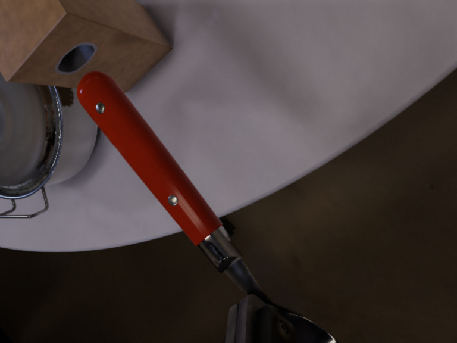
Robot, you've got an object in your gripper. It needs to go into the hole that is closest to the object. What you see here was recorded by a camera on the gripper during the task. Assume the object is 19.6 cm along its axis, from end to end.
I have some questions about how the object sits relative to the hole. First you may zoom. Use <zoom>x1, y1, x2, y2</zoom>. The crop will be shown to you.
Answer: <zoom>10, 0, 220, 210</zoom>
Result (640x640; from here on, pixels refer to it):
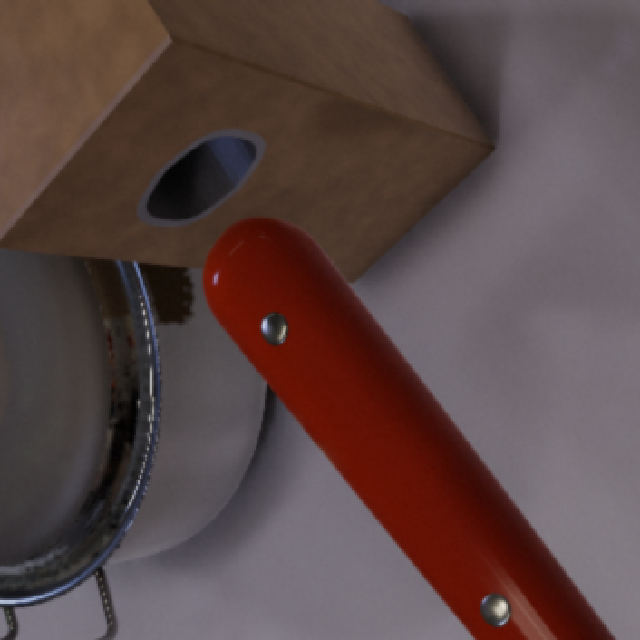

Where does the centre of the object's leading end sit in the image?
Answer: [230, 235]

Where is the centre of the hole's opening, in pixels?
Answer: [201, 179]

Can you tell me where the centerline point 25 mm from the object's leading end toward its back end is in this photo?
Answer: [333, 365]

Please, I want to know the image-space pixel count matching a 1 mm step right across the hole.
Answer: 6.7

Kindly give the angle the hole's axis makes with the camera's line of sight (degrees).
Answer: 60

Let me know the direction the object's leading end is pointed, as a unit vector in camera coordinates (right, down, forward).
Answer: [-0.63, -0.77, 0.13]

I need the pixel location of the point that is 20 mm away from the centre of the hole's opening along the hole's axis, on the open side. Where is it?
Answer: [270, 285]

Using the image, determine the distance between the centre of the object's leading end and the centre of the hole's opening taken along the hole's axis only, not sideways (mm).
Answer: 14.3

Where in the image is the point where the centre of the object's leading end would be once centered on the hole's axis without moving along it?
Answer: [250, 255]

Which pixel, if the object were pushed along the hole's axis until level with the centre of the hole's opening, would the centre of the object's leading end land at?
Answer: [179, 156]

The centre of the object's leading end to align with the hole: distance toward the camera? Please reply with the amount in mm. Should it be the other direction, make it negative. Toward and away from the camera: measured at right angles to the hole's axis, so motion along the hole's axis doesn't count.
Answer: -8.2

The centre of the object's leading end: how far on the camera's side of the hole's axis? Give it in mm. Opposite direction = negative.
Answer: 8.2

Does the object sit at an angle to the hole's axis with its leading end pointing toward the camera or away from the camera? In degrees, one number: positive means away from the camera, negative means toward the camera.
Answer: 3

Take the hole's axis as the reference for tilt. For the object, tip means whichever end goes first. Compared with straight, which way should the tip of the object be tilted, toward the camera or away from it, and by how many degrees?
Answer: Toward the camera, 3°

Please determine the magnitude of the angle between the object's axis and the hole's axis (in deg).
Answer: 6
